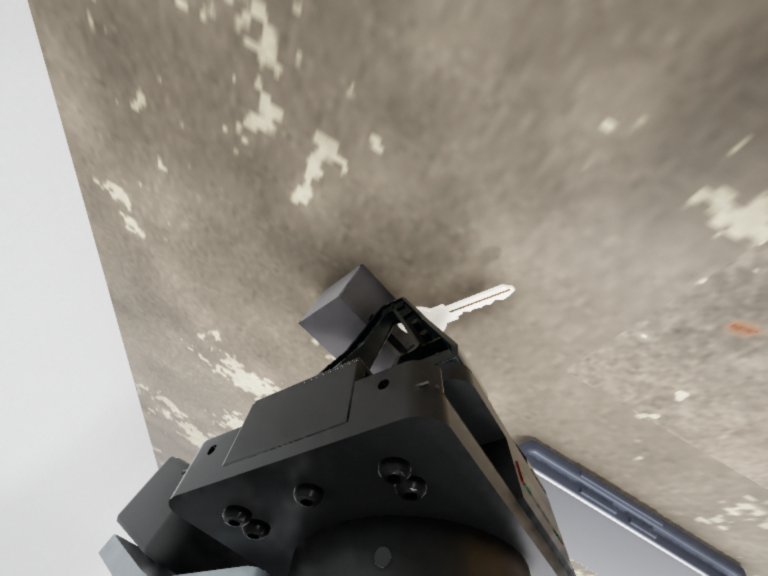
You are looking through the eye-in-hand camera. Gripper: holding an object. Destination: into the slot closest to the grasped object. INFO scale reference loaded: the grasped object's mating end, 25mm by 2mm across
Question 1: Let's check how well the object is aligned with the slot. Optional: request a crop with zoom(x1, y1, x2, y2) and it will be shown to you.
zoom(320, 200, 560, 440)
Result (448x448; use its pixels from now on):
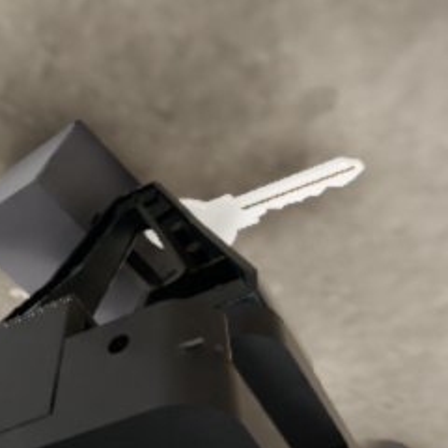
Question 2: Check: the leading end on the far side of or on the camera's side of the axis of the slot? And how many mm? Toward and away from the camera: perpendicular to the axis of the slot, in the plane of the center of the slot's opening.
Far side, 7.0 mm
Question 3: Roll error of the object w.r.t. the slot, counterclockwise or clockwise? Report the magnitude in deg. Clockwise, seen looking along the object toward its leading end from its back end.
Counterclockwise, 17°
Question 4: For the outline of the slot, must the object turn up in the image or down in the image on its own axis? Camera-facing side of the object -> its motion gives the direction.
Up
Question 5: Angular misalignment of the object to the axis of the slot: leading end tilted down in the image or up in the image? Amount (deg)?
Up, 3°
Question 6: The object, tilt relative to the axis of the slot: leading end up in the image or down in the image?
Up
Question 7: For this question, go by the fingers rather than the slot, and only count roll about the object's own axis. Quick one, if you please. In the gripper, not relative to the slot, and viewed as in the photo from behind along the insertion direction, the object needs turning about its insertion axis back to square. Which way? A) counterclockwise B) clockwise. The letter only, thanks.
B
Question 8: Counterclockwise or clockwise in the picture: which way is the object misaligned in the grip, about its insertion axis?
counterclockwise
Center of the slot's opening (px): (127, 253)
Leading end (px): (154, 241)
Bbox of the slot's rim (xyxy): [89, 211, 164, 294]
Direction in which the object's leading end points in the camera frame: [-0.69, 0.36, 0.63]
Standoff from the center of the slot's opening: 4.7 mm
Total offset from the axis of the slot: 7.0 mm
